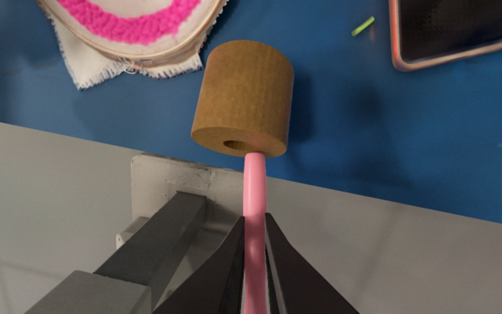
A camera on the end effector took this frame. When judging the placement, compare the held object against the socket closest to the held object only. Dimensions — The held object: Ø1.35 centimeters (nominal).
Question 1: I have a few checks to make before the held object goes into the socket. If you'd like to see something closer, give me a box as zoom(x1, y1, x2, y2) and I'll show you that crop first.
zoom(190, 120, 330, 260)
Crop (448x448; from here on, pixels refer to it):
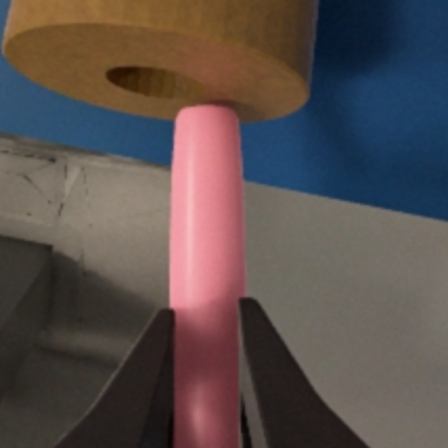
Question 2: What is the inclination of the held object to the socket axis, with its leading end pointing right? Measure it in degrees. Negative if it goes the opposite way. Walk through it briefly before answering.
Leading end at (206, 112)
50 mm back along its center line: (208, 398)
If it were straight, that would be at (167, 396)
The difference has a component of 41.0 px right
At about 5.89 px/mm, that's 41.0 / 5.89 = 7.0 mm
Its back end leans asin(7.0 / 50) = 8° that way, so its leading end points left
=> -8
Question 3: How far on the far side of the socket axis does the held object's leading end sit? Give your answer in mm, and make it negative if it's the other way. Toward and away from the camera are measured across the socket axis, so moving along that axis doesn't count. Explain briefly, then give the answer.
Leading end at (206, 112), socket at (156, 83)
Gap along the axis ≈ 2.7 mm
Pushed straight in, it lands at (208, 98)
Its miss has a component of 7.0 px to the far side
Scale that way ≈ 1.49 px/mm
Offset = 7.0 / 1.49 = 4.7 mm
=> +4.7
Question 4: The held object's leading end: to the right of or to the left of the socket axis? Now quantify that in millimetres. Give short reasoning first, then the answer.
Leading end at (206, 112), socket at (156, 83)
Gap along the axis ≈ 2.7 mm
Pushed straight in, it lands at (208, 98)
Its miss has a component of 54.5 px right
Scale that way ≈ 5.4 px/mm
Offset = 54.5 / 5.4 = 10.1 mm
=> 10.1 mm right
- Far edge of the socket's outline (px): (156, 97)
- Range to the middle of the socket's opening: 11.4 cm
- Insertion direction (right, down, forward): [0.14, -0.96, 0.24]
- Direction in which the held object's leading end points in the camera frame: [0.00, -0.97, 0.23]
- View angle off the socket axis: 74°
